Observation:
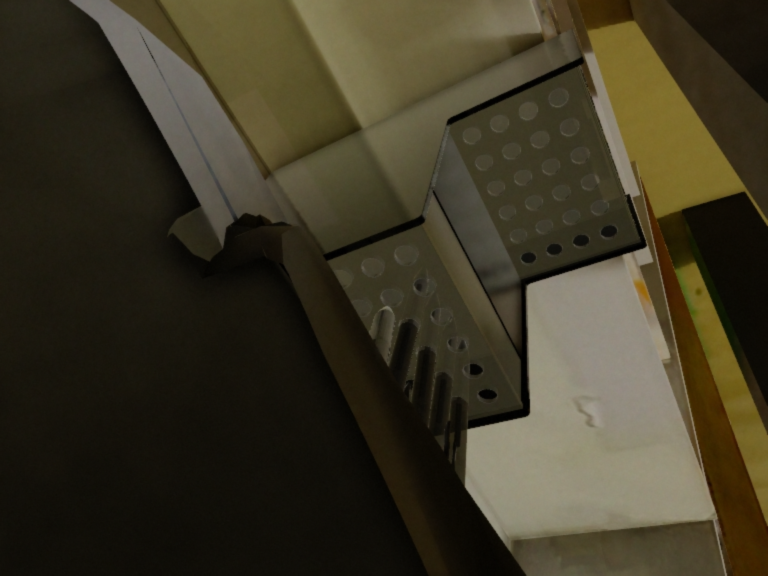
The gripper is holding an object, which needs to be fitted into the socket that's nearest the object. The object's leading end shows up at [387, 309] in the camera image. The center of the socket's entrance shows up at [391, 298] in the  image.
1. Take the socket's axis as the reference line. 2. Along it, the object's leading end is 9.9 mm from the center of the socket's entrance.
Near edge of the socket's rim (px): [394, 290]
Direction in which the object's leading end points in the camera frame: [0.08, -0.28, 0.96]
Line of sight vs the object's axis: 19 degrees
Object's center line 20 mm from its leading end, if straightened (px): [379, 334]
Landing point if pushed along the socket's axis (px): [390, 297]

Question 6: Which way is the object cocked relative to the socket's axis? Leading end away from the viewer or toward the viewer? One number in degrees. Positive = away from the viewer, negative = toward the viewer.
21

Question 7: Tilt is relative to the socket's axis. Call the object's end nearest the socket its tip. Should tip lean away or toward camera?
toward

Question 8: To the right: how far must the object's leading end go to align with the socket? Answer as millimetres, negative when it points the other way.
0.4
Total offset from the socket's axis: 0.4 mm
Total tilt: 21 degrees
